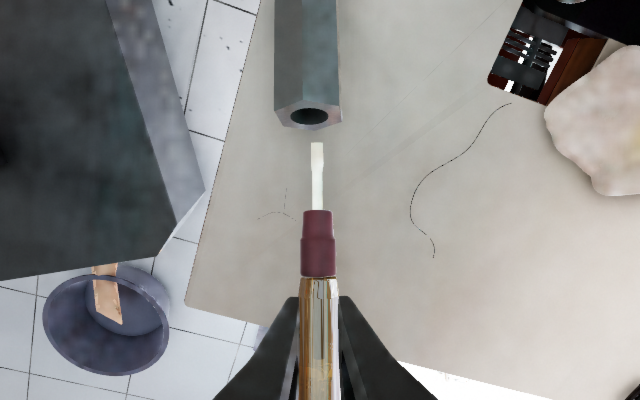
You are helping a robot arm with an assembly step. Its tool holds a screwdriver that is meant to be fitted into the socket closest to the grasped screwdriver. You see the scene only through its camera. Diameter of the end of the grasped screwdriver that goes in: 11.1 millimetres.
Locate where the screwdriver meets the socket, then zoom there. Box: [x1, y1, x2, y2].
[210, 50, 420, 260]
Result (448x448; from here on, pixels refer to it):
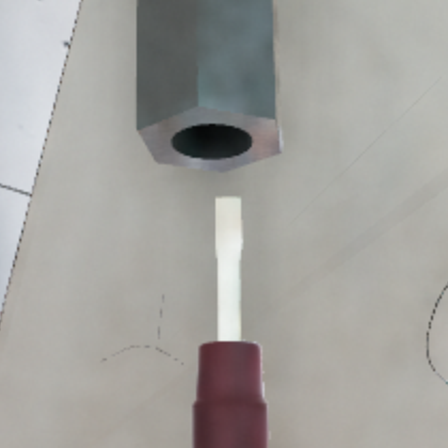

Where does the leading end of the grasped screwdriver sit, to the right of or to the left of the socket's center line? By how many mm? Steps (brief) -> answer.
Leading end at [228, 198], socket at [212, 142]
Gap along the axis ≈ 7.6 mm
Pushed straight in, it lands at [227, 151]
Its miss has a component of 15.0 px right
Scale that way ≈ 6.64 px/mm
Offset = 15.0 / 6.64 = 2.3 mm
=> right, 2.3 mm

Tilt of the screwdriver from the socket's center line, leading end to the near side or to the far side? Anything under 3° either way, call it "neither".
near side

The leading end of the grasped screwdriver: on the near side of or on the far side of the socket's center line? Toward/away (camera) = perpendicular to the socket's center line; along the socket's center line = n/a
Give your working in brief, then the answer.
Leading end at [228, 198], socket at [212, 142]
Gap along the axis ≈ 7.6 mm
Pushed straight in, it lands at [227, 151]
Its miss has a component of 8.9 px to the far side
Scale that way ≈ 2.85 px/mm
Offset = 8.9 / 2.85 = 3.1 mm
=> far side
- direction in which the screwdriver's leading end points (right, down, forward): [-0.01, -0.99, 0.13]
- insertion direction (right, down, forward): [-0.02, -0.98, 0.21]
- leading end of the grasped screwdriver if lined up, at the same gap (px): [212, 190]
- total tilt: 5°
